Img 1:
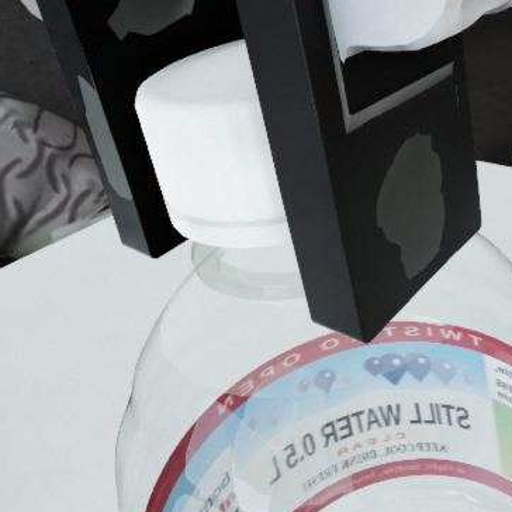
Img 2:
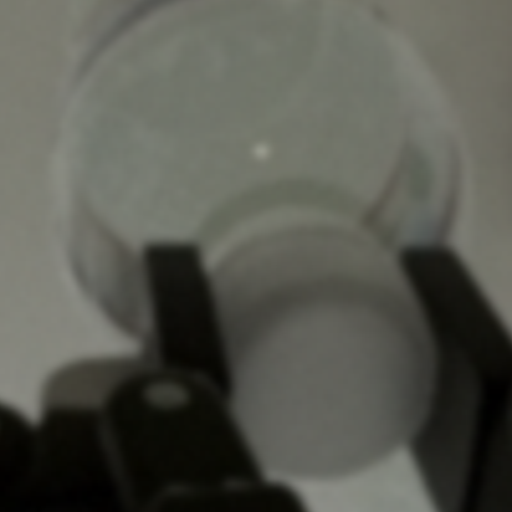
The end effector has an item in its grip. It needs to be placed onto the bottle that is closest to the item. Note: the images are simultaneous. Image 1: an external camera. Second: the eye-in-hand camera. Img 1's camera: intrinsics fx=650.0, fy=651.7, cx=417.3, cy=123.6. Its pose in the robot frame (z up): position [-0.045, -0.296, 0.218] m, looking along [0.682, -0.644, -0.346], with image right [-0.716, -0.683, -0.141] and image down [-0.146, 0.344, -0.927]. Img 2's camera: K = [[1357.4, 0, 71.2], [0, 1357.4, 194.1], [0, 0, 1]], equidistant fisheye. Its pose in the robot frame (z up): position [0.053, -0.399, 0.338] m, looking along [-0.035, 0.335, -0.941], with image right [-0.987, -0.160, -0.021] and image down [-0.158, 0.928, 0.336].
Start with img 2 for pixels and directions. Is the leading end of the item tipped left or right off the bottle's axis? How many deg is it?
0°
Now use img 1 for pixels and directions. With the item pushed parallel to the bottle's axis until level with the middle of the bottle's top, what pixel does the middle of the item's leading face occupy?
x=305, y=225
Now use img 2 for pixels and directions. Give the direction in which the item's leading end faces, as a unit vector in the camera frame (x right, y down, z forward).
[0.00, -0.36, 0.93]
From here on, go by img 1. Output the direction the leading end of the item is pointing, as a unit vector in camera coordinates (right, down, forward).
[0.14, 0.91, 0.38]
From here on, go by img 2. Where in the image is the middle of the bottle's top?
x=292, y=293
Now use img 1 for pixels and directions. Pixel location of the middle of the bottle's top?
x=313, y=216
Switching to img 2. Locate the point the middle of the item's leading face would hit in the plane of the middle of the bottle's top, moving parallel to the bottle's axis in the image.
x=296, y=307
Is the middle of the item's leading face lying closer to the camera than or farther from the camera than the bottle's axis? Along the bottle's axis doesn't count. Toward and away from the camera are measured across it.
Farther
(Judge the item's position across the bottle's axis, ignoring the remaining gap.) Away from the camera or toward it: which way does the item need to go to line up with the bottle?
toward
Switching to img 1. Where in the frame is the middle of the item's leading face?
x=294, y=178
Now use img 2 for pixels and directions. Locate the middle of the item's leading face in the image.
x=302, y=328
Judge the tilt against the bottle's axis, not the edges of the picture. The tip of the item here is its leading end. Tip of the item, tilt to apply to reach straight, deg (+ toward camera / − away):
-2°
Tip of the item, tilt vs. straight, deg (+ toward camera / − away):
2°
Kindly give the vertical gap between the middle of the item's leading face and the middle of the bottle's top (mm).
6
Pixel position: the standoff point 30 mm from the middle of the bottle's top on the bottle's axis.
x=328, y=406
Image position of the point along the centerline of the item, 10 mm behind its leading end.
x=315, y=366
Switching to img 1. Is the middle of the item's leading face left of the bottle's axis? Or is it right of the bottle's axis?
Left
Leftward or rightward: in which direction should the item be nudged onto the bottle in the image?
Rightward
